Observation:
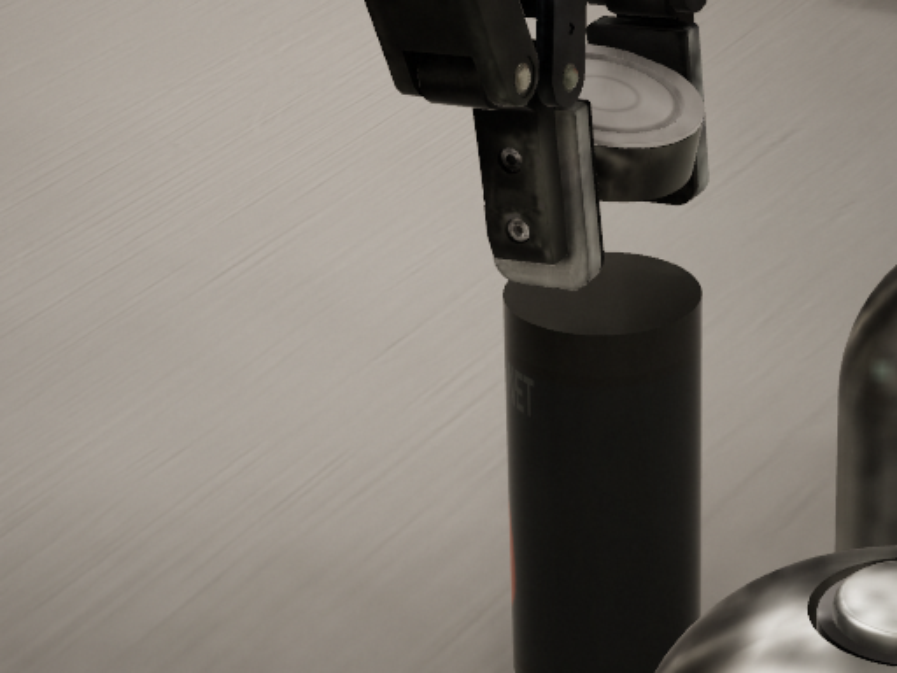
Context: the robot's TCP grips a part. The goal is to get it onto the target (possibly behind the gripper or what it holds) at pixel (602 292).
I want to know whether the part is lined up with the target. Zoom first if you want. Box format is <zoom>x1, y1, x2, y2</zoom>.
<zoom>360, 0, 820, 460</zoom>
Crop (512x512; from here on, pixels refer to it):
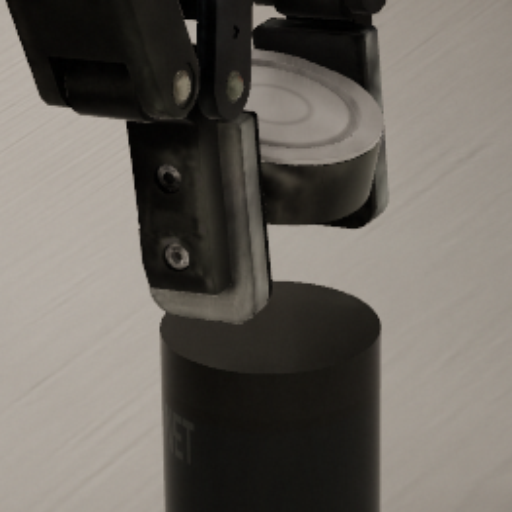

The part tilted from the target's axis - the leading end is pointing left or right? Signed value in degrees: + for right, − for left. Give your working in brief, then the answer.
Leading end at [259, 167]
10 mm back along its center line: [268, 117]
If it were straight, that would be at [258, 114]
The difference has a component of 10.5 px right
At about 5.69 px/mm, that's 10.5 / 5.69 = 1.8 mm
Its tail end leans asin(1.8 / 10) = 10° that way, so its leading end points left
=> -10

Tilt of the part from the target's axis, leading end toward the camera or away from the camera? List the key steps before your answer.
If it were straight, the part would be seen about 68° from end-on
It's seen about 62° from end-on
Its tail end leans 68 - 62 = 6° toward the camera, so its leading end points away from the camera
=> Away
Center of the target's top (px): [270, 325]
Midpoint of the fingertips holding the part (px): [275, 271]
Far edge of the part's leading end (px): [260, 114]
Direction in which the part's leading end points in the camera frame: [-0.15, 0.84, 0.53]
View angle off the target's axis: 65°
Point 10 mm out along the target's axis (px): [269, 275]
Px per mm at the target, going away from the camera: 2.3
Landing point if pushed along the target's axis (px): [260, 326]
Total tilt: 12°
